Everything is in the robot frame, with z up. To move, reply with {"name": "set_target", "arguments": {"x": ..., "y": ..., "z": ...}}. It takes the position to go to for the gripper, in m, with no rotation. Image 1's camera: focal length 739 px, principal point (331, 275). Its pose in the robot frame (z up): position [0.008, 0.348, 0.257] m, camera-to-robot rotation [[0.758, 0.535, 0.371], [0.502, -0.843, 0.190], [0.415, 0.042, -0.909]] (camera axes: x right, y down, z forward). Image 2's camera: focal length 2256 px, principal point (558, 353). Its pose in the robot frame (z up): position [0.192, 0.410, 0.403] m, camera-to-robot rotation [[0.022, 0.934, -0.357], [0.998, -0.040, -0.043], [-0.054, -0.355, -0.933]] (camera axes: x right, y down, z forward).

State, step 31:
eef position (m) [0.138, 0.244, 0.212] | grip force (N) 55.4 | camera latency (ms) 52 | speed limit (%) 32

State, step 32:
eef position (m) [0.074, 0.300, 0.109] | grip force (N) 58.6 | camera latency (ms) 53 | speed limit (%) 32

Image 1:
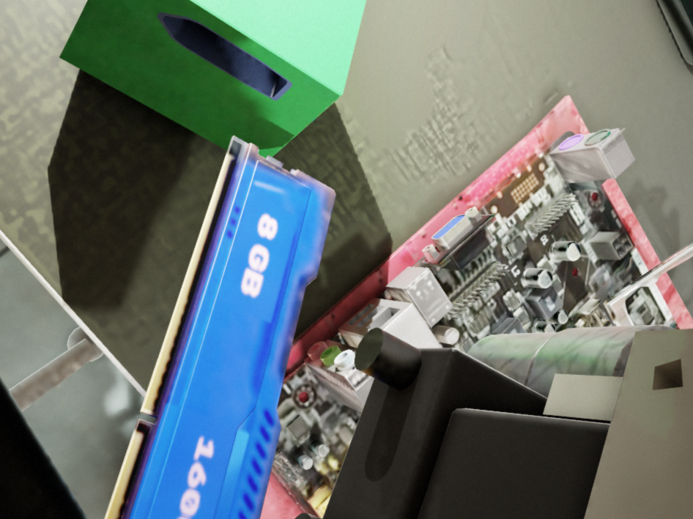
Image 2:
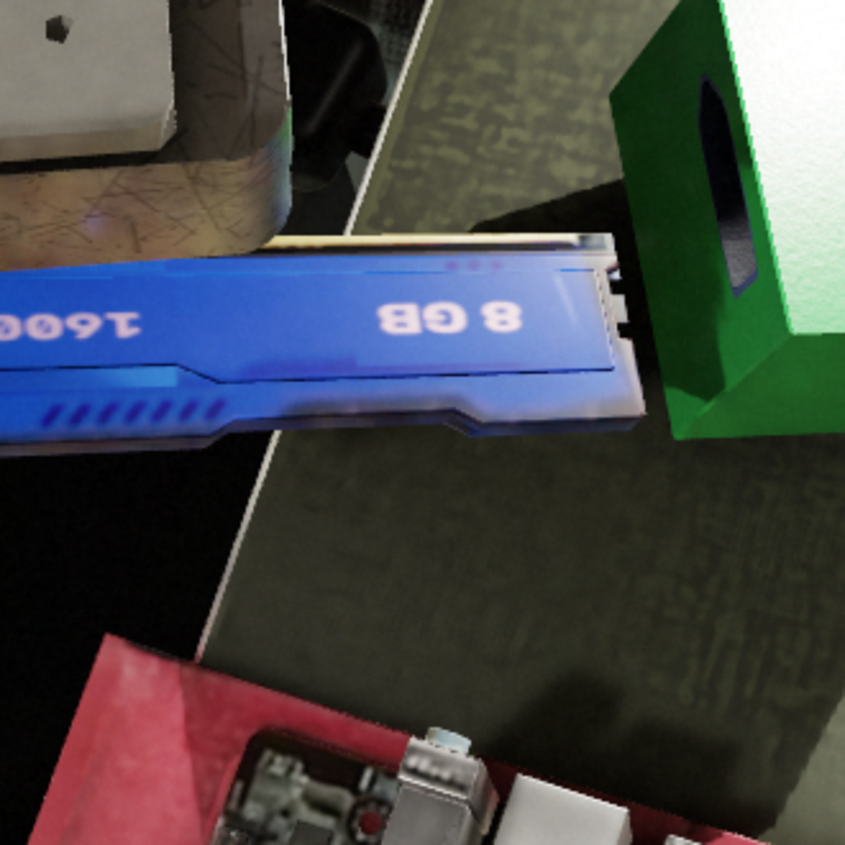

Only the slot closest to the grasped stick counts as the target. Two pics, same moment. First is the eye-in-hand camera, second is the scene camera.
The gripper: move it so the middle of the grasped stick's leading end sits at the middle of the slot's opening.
{"name": "set_target", "arguments": {"x": 0.045, "y": 0.317, "z": 0.102}}
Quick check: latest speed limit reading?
32%
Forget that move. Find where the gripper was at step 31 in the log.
[0.138, 0.244, 0.212]
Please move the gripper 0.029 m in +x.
{"name": "set_target", "arguments": {"x": 0.103, "y": 0.300, "z": 0.109}}
